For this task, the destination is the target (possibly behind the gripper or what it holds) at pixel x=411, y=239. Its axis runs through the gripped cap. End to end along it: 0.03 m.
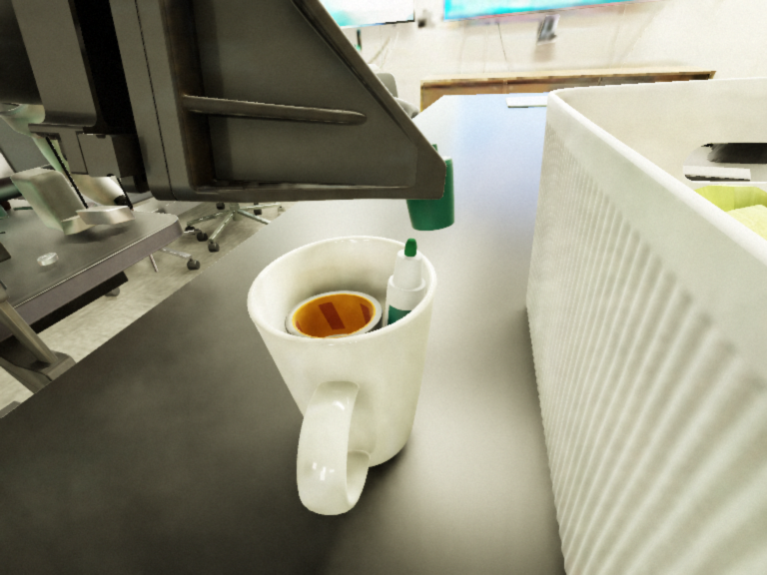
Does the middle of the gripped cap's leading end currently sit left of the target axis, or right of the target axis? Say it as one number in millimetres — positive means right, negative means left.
9
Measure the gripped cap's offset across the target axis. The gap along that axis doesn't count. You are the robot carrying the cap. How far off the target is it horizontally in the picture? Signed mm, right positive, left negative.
+9 mm
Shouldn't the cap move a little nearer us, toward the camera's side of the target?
No
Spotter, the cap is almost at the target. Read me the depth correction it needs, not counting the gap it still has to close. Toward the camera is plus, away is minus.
-2 mm
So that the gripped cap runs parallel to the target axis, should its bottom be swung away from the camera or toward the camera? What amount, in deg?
away, 9°
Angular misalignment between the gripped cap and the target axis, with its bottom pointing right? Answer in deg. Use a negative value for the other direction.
7
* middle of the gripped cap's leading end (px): (432, 224)
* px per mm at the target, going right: 2.4
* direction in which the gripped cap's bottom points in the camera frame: [0.16, 0.89, 0.42]
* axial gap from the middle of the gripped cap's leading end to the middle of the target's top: 7 mm
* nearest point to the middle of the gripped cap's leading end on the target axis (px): (411, 223)
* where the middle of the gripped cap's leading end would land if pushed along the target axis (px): (432, 240)
